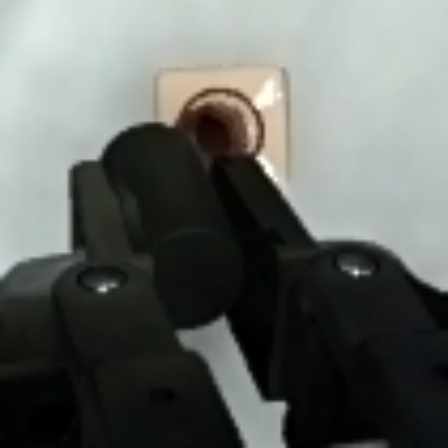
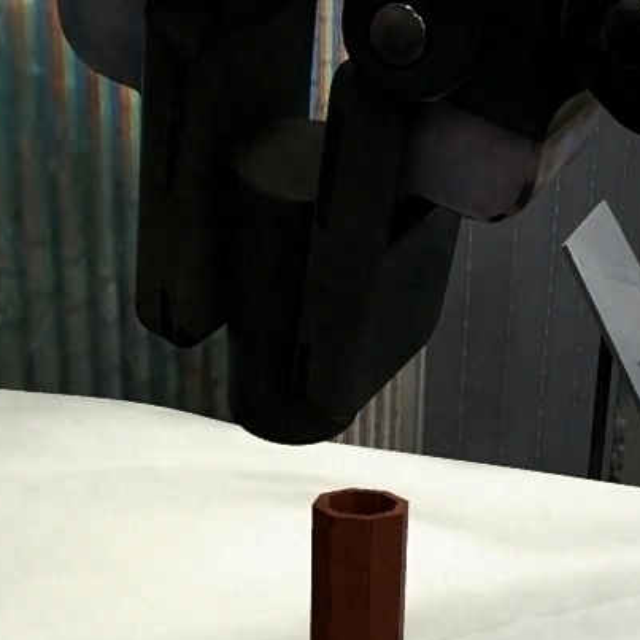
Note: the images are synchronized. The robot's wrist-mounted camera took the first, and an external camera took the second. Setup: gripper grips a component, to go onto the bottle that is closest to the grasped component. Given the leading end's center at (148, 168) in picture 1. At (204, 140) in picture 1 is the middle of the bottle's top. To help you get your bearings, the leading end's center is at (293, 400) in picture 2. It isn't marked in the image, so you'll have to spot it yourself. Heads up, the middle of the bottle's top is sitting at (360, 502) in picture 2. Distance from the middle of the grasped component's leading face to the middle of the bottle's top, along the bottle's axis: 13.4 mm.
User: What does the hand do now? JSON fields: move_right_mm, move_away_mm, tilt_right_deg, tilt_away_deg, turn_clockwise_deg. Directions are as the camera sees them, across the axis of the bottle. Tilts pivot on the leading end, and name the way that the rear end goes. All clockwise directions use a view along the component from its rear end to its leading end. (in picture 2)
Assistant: {"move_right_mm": 8.9, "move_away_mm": -0.6, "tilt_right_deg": -3, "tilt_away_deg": 29, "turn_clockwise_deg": 0}
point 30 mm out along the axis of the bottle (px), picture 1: (185, 150)
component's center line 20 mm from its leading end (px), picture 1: (169, 229)
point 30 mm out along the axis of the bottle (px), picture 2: (366, 270)
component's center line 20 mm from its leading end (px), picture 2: (301, 271)
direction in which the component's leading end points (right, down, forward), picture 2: [-0.10, 0.70, 0.71]
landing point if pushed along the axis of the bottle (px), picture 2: (292, 500)
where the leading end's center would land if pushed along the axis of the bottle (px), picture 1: (159, 162)
